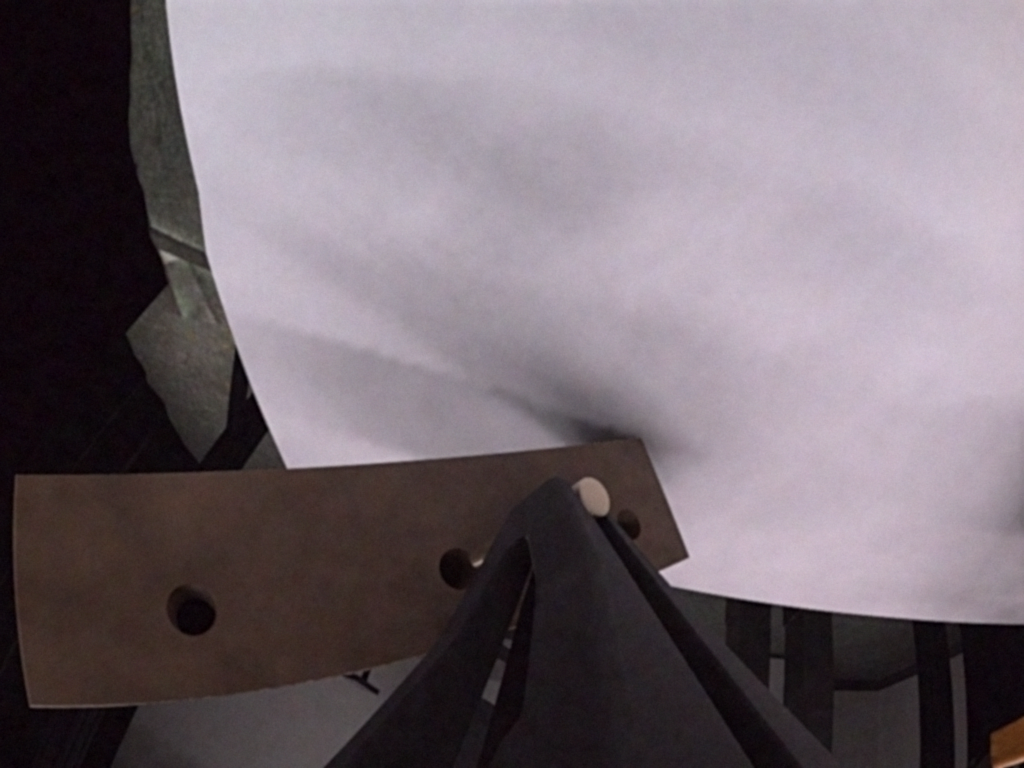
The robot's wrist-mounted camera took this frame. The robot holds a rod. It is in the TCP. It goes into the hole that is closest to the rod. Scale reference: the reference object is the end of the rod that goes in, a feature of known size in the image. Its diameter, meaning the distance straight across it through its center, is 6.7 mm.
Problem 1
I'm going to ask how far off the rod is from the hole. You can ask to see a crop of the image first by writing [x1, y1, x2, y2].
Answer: [410, 530, 510, 630]
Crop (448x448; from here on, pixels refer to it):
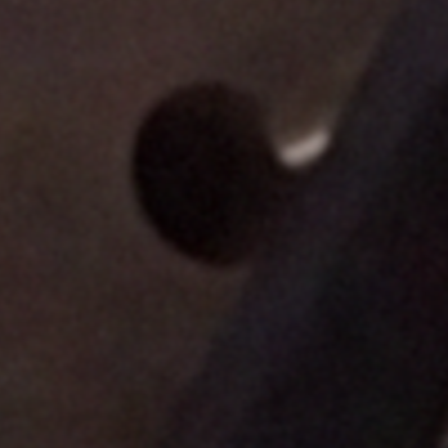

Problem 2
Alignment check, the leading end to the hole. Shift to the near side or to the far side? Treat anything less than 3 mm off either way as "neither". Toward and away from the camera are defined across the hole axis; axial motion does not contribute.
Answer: neither
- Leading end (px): [303, 127]
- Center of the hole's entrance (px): [218, 174]
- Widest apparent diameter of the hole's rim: 193 px
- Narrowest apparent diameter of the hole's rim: 168 px
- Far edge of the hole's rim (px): [293, 137]
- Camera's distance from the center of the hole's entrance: 13.0 cm
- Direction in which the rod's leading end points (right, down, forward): [-0.59, 0.53, 0.61]
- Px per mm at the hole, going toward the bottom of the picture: 17.2
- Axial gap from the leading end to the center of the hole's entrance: 0.010 m
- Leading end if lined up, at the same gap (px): [299, 134]
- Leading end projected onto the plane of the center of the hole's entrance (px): [223, 167]
